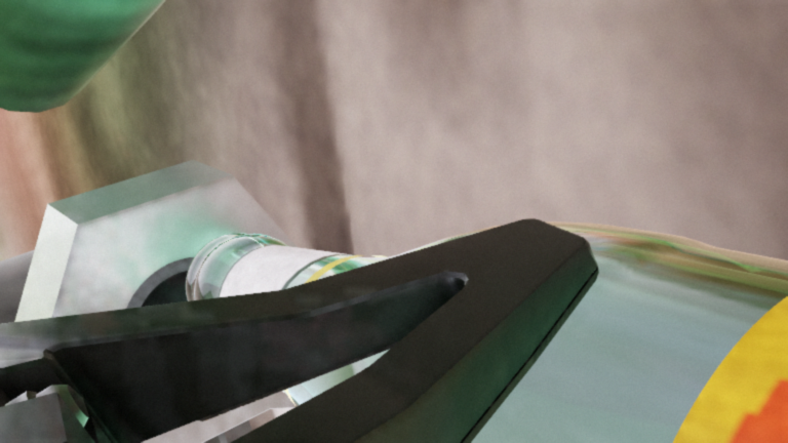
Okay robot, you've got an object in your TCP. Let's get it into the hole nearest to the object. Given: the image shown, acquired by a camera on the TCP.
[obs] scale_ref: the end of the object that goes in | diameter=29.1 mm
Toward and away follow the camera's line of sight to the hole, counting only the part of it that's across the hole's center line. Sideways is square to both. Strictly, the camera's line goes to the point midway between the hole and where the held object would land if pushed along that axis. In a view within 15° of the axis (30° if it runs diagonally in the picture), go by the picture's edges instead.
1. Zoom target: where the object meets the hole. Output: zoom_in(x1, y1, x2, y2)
zoom_in(40, 63, 420, 443)
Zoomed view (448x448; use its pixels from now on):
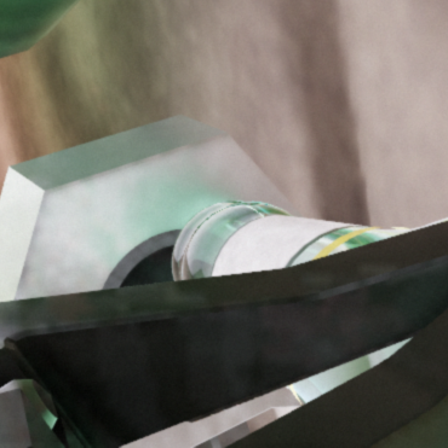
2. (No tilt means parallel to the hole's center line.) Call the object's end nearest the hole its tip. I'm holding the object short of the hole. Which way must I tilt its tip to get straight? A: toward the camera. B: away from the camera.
A
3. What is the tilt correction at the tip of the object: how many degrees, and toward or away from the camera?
5.4° toward the camera
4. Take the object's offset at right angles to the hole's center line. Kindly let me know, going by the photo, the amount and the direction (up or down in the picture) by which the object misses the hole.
Up, 15.5 mm
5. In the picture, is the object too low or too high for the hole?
It's too high in the picture.
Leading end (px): x=224, y=257
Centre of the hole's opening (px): x=176, y=308
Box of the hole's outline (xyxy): [111, 243, 237, 372]
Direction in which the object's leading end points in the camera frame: [-0.57, -0.14, 0.81]
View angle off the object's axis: 26.9 deg
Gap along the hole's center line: 6.5 mm
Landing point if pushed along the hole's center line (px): x=211, y=249
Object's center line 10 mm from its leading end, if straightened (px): x=246, y=269
